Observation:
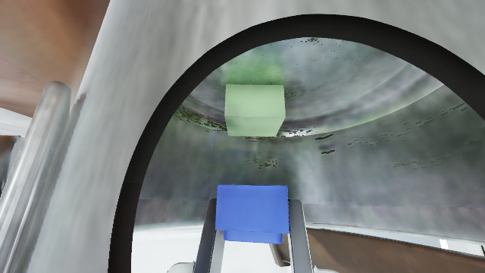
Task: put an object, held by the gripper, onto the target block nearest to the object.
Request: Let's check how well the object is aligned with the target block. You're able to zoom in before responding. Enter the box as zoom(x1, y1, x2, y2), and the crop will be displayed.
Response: zoom(110, 40, 330, 260)
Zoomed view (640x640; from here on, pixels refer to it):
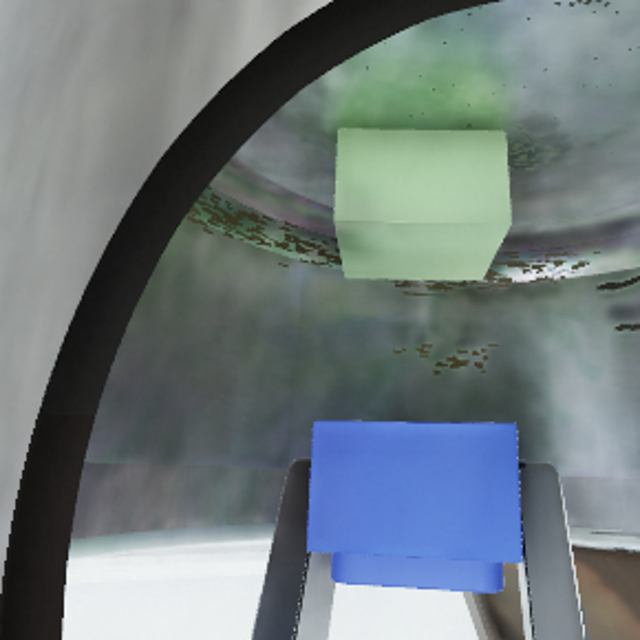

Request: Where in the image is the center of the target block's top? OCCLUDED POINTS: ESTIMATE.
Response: (417,255)

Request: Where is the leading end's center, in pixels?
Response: (423,425)

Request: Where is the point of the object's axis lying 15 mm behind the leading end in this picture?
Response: (423,515)

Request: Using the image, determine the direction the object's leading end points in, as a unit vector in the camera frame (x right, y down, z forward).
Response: [0.02, -0.96, 0.28]

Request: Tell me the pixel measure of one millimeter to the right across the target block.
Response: 4.9

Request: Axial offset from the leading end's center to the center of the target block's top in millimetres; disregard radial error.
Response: 34 mm

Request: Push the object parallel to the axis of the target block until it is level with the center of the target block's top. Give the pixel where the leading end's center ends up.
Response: (421,251)

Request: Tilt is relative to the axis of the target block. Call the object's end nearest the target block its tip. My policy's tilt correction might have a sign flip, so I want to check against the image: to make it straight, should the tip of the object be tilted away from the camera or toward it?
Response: The tip should be tilted away from the camera.

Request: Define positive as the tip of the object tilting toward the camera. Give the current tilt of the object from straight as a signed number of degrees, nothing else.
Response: 3

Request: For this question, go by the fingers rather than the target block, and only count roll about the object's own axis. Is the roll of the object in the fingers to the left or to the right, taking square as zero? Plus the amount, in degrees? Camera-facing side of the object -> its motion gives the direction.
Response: Left, 2°

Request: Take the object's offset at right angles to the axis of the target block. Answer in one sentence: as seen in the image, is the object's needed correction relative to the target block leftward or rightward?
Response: Its needed correction is leftward.

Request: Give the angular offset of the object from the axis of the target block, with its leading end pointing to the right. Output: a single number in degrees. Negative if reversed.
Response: 1

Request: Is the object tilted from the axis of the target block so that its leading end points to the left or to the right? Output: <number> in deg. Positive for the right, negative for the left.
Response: 1

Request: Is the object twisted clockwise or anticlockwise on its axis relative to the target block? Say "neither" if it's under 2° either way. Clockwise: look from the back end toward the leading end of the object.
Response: Anticlockwise

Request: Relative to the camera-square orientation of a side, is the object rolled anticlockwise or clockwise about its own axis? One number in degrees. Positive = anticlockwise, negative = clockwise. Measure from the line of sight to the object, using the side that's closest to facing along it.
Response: 7

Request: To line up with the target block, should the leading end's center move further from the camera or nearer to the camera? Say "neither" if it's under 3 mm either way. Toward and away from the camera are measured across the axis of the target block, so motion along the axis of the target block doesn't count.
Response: neither
